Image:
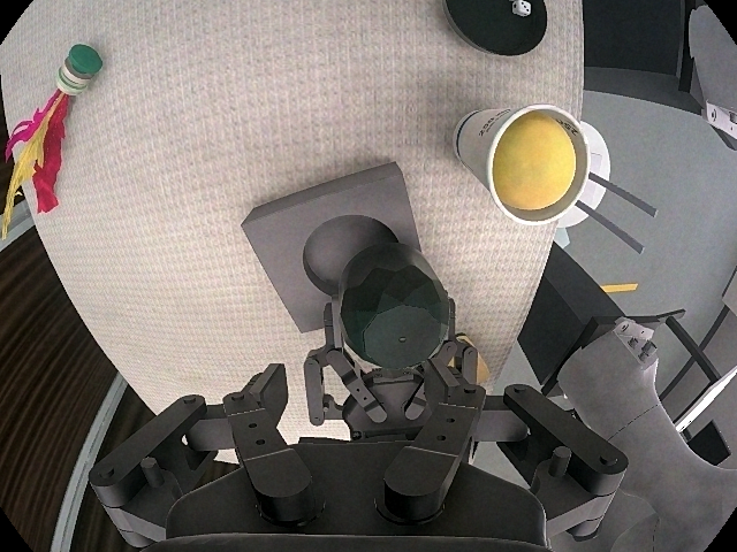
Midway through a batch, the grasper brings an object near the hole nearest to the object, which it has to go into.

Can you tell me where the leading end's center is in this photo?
[388, 289]

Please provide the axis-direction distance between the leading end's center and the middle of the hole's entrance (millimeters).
13.8 mm

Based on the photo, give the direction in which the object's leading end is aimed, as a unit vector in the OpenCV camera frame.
[-0.06, -0.40, 0.92]

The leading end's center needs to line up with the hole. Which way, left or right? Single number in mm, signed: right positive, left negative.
-25.2

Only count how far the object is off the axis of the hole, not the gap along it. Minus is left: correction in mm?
-25.2 mm

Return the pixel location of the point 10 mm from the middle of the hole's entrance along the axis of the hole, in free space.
[352, 268]

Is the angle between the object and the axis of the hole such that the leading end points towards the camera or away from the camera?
Away

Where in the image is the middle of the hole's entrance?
[352, 261]

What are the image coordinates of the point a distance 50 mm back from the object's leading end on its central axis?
[397, 324]

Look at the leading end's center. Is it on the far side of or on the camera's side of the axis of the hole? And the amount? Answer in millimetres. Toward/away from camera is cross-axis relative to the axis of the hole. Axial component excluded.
Far side, 20.2 mm

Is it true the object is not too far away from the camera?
No

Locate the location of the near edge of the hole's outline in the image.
[346, 214]

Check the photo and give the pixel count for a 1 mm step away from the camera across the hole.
1.1

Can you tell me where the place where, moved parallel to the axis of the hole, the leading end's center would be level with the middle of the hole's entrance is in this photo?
[386, 279]

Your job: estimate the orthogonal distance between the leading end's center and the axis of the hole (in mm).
32.3 mm
